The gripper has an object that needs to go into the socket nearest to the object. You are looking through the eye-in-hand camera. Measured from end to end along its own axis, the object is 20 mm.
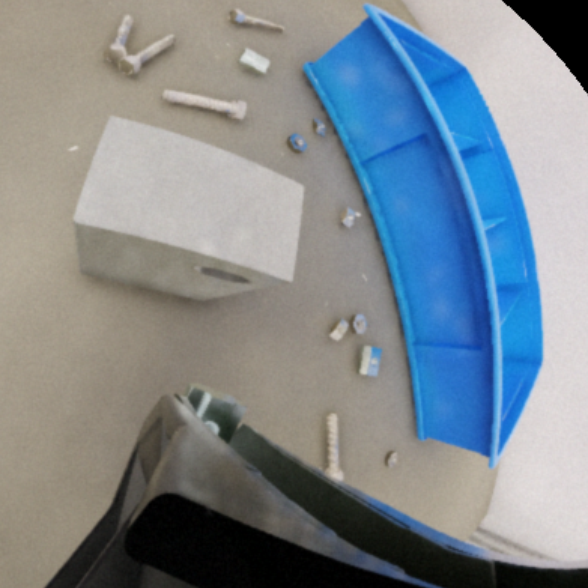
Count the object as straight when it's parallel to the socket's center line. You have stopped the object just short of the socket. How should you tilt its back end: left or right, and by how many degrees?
Right, 15°
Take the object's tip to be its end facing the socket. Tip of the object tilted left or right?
Right
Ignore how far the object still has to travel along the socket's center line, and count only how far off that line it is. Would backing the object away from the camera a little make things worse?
No
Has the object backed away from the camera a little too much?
No
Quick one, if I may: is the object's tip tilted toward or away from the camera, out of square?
Toward
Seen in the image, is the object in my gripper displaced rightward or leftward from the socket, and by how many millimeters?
Rightward, 5.2 mm
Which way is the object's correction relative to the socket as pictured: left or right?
Left
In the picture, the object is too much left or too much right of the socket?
Too much right
